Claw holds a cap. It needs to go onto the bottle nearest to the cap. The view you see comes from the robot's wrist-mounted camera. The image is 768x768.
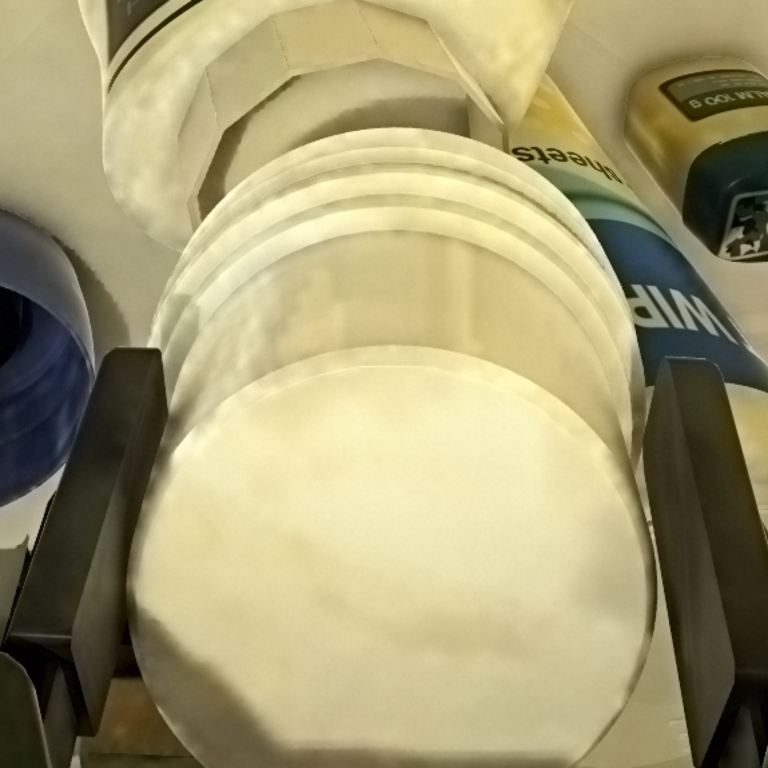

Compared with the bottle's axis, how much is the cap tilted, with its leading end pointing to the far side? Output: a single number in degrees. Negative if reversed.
18
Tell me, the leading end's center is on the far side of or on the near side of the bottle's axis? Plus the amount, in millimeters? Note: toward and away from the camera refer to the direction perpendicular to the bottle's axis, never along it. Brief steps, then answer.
Leading end at [390, 341], bottle at [356, 202]
Gap along the axis ≈ 40.4 mm
Pushed straight on, it lands at [343, 201]
Its miss has a component of 5.1 px to the near side
Scale that way ≈ 4.25 px/mm
Offset = 5.1 / 4.25 = 1.2 mm
So: 1.2 mm to the near side
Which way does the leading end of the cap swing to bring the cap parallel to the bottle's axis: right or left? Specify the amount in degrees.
8° left
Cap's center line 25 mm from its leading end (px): [390, 422]
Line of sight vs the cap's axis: 26°
